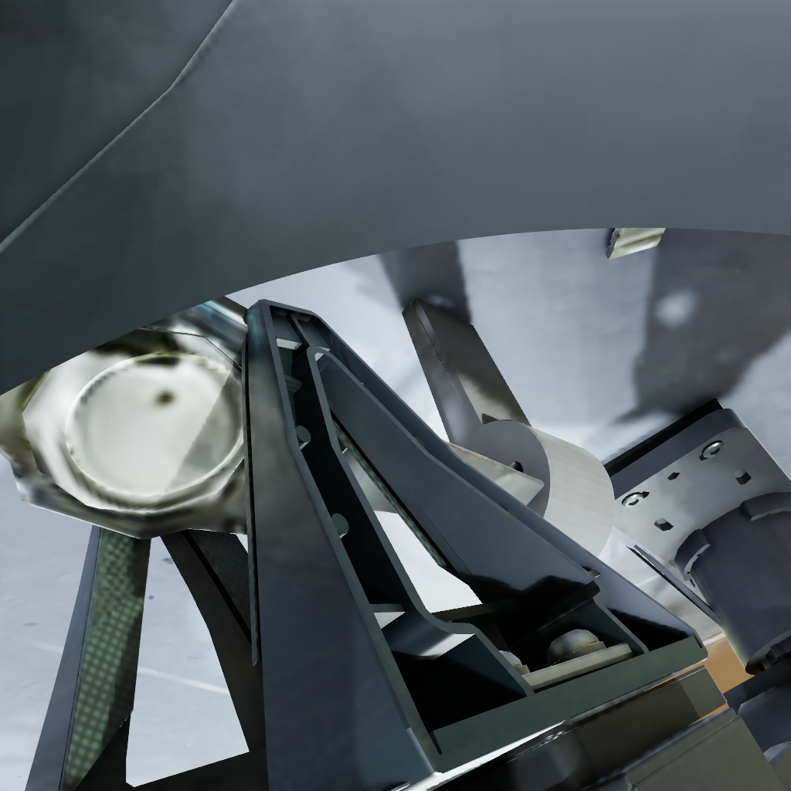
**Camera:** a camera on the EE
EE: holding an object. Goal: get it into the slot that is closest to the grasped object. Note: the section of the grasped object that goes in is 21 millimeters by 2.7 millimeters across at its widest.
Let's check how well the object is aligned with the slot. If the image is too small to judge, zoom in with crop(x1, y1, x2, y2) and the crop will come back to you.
crop(450, 400, 670, 620)
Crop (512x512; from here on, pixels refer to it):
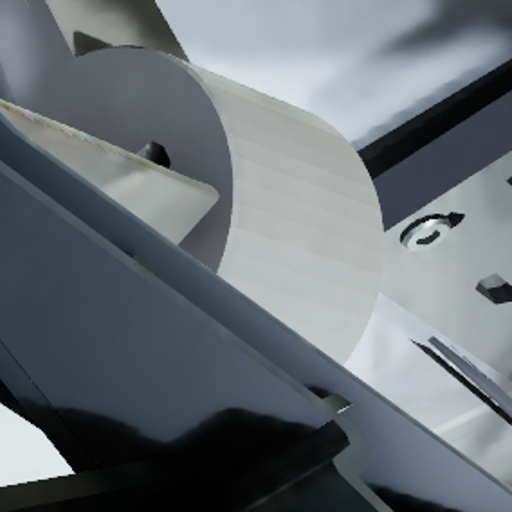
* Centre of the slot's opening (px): (93, 211)
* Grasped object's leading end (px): (155, 261)
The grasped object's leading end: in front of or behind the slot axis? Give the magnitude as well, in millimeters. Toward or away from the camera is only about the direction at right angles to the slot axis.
In front, 11.2 mm
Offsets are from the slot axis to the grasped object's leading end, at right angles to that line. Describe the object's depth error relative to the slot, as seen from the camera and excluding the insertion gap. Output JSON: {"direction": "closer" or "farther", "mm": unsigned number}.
{"direction": "closer", "mm": 11.2}
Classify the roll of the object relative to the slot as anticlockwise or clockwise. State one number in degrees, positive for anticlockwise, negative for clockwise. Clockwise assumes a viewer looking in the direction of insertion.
12
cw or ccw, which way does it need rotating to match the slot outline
cw
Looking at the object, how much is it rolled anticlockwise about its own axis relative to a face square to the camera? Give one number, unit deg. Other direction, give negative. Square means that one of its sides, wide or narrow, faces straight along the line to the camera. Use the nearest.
-29
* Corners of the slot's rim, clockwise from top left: (19, 255), (157, 134), (172, 165), (31, 286)
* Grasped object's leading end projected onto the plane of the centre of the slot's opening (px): (160, 263)
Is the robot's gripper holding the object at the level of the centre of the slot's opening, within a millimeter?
Yes
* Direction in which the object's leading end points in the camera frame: [0.73, 0.30, 0.62]
